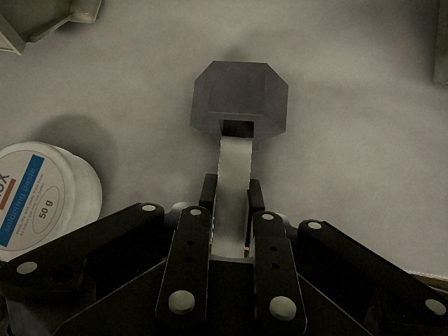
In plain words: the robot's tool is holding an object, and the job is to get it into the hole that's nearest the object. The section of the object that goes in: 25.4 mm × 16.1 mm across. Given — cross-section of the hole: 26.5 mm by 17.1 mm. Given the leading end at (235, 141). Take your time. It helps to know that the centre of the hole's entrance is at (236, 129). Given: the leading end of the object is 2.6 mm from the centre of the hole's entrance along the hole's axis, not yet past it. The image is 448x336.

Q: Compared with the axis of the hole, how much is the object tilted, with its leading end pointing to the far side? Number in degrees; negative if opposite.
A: -1
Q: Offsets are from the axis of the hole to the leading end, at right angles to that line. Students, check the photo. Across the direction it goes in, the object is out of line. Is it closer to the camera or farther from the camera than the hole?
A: Farther
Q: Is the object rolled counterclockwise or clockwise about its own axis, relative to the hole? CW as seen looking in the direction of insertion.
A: Clockwise
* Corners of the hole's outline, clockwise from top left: (217, 119), (254, 121), (253, 138), (222, 136)
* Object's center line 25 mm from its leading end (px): (231, 187)
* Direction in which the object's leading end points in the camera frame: [0.09, -0.98, 0.18]
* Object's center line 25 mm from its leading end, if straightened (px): (231, 187)
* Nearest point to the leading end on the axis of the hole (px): (236, 134)
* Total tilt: 1°
